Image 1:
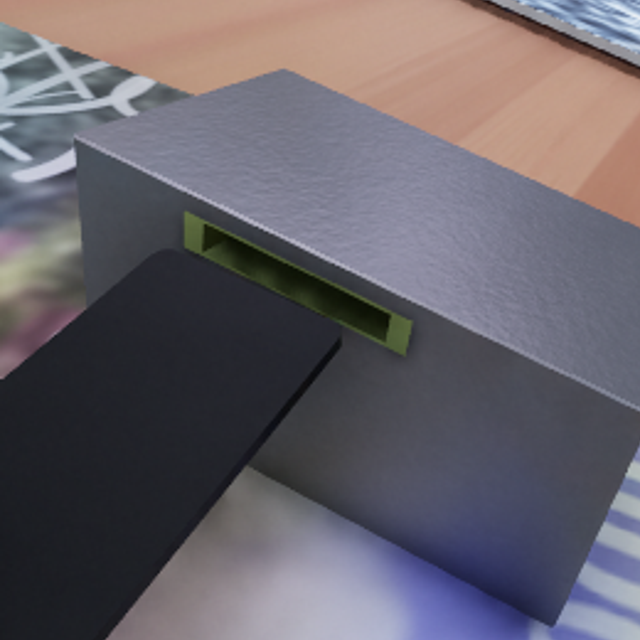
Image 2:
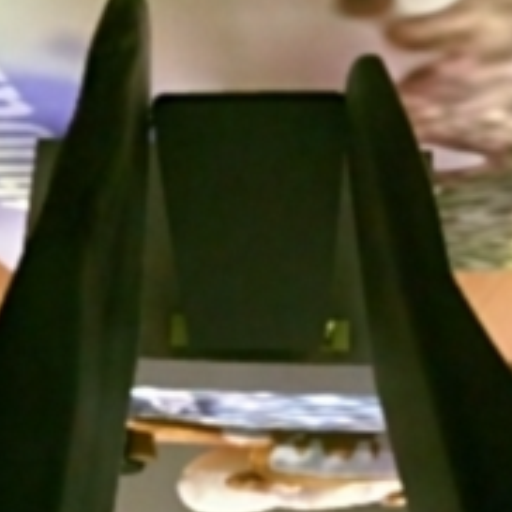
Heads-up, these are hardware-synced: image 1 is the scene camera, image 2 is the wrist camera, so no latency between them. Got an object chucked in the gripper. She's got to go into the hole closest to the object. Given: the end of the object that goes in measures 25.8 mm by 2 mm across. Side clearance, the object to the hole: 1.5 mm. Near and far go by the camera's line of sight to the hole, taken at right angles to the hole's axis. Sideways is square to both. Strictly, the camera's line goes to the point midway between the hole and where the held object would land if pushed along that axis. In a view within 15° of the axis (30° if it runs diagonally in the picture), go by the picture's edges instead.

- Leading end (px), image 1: x=255, y=288
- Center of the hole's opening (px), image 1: x=293, y=282
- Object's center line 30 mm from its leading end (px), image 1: x=20, y=526
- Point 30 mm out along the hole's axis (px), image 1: x=69, y=437
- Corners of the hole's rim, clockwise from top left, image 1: x=203, y=222, x=391, y=314, x=385, y=343, x=202, y=252
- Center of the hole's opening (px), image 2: x=260, y=333
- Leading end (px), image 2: x=258, y=344
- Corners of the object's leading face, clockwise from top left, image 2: x=191, y=340, x=325, y=338, x=326, y=348, x=190, y=350
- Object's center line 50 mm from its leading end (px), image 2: x=251, y=178
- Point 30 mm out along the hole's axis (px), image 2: x=262, y=294
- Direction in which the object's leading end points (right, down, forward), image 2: [0.04, 0.65, 0.76]
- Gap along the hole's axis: 7.3 mm
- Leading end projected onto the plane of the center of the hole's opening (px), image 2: x=257, y=352
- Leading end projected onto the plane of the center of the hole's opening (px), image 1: x=298, y=260
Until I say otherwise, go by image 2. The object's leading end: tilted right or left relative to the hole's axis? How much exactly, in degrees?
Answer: Right, 2 degrees
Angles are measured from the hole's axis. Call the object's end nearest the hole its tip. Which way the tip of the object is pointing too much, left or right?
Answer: It points too much to the right.
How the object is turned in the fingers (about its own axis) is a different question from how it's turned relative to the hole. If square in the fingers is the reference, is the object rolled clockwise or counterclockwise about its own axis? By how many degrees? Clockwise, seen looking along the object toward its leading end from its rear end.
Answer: 0 degrees
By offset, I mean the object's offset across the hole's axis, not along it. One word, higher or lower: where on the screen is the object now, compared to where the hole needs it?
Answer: lower
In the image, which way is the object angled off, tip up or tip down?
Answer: Tip down
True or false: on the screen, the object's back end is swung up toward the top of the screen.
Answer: True
